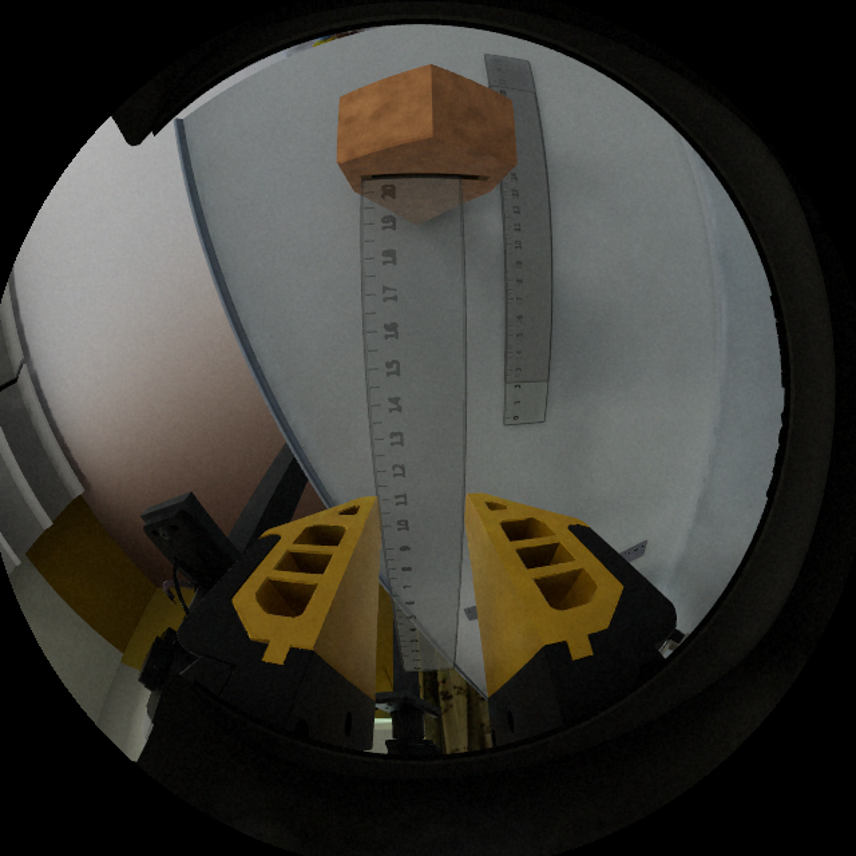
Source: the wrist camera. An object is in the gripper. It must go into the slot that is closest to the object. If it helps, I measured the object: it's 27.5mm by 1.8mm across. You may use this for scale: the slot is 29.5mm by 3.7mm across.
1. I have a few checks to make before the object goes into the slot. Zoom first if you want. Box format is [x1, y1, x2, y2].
[230, 150, 590, 510]
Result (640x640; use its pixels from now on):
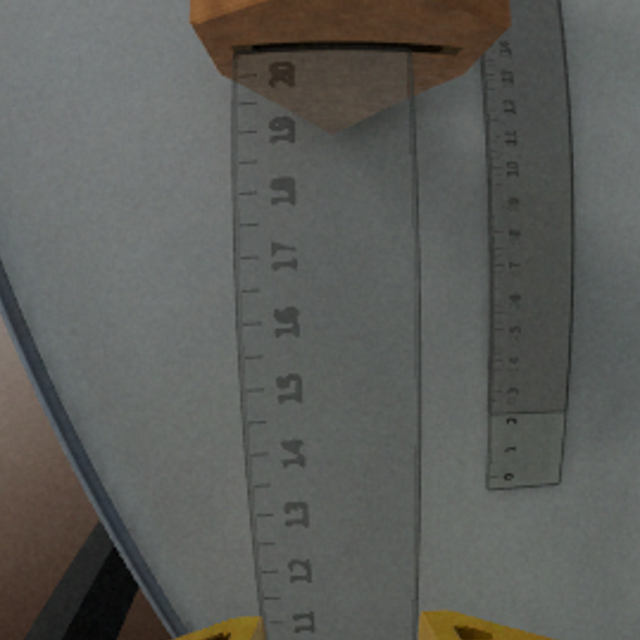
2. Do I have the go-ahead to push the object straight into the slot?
No. Tilt the object's rear end 8 deg further from the camera, pivoting on its leading end. Move the object 3.9 mm to the right. Then push it straight in.
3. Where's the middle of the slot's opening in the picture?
(347, 45)
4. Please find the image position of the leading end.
(322, 48)
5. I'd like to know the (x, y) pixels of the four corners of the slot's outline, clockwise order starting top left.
(250, 45), (444, 46), (439, 53), (252, 53)
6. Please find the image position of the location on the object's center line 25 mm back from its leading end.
(325, 190)
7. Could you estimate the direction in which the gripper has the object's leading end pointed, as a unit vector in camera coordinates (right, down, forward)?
[-0.02, -0.95, -0.31]
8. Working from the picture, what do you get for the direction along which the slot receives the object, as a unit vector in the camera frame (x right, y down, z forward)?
[-0.01, -0.90, -0.44]
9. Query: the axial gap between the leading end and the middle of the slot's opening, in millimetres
0.3 mm
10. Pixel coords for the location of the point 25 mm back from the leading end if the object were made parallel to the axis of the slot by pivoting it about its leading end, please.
(324, 194)
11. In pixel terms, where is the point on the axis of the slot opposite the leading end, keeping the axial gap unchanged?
(347, 47)
